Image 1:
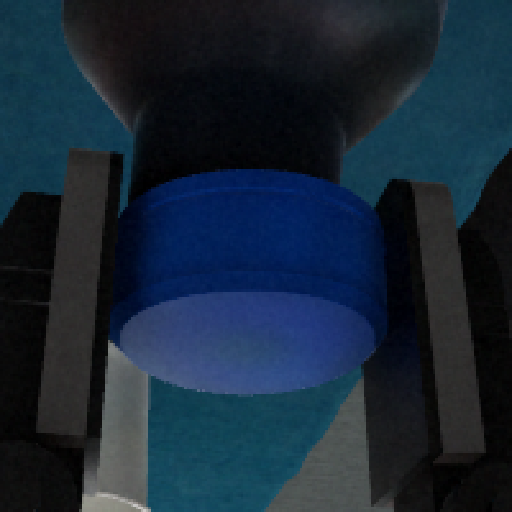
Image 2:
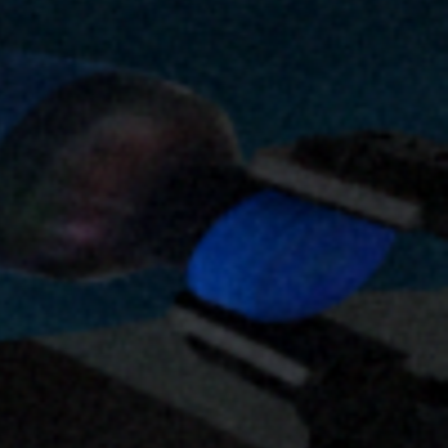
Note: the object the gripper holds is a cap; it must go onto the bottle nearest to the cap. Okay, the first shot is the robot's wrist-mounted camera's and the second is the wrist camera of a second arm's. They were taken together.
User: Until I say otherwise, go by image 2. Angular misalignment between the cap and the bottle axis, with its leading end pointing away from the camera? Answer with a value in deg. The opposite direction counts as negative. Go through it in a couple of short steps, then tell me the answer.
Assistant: If it were straight, the cap would be seen about 53° from end-on
It's seen about 56° from end-on
Its rear end leans 56 - 53 = 3° further from the camera, so its leading end points nearer to the camera
Answer: -3

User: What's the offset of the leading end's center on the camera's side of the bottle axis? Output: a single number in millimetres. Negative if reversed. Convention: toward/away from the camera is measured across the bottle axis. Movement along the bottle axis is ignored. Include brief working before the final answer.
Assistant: Image 2: leading end at (262, 241), bottle at (243, 229)
Image 1: leading end at (248, 241), bottle at (230, 226)
Let g be the gap along the axis, d the offset away from image 2's camera, and s the offset downward in image 2
s ≈ 1.2 mm
In image 2 it looks 4.4 mm out along the axis: 0.79 g + 0.61 d = 4.4
In image 1 it looks 1.7 mm out along the axis: 0.85 g - 0.46 d + 0.25 s = 1.7
Solving: g = 3.3 mm, d = 3.0 mm
Answer: -3.0
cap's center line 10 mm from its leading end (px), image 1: (249, 311)
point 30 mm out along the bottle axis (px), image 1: (210, 444)
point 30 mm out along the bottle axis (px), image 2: (379, 271)
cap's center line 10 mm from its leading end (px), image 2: (304, 257)
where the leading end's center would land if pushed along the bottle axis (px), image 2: (249, 236)
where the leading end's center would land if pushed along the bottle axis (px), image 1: (250, 220)

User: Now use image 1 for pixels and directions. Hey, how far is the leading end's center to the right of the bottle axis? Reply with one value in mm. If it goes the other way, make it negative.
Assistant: 2.4

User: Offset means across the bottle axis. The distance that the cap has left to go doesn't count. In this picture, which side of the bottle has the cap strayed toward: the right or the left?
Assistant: It has strayed toward the right.
